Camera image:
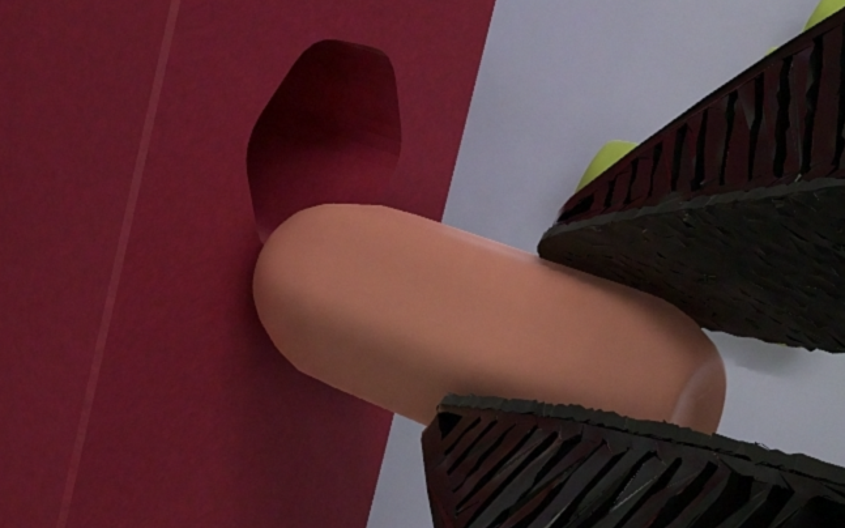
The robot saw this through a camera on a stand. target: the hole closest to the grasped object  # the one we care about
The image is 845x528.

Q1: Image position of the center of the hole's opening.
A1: [329, 150]
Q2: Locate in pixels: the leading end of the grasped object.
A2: [293, 268]
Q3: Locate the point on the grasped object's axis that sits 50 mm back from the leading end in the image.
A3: [675, 412]
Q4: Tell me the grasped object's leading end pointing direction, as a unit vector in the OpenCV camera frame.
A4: [-0.83, -0.26, 0.49]
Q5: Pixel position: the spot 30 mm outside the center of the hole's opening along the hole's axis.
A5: [545, 224]
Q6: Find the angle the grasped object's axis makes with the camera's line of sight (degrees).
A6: 50°
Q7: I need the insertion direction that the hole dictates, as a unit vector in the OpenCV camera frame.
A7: [-0.84, -0.28, 0.47]
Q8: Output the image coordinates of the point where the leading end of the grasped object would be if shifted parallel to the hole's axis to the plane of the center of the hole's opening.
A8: [285, 265]
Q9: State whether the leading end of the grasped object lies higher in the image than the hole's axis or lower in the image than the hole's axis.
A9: Lower
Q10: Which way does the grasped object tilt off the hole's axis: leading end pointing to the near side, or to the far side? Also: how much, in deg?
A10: Far side, 1°
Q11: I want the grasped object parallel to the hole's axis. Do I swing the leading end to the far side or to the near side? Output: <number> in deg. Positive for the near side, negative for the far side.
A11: 1
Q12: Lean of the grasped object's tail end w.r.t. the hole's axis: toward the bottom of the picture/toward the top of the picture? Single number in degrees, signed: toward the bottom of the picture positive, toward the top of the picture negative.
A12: -1
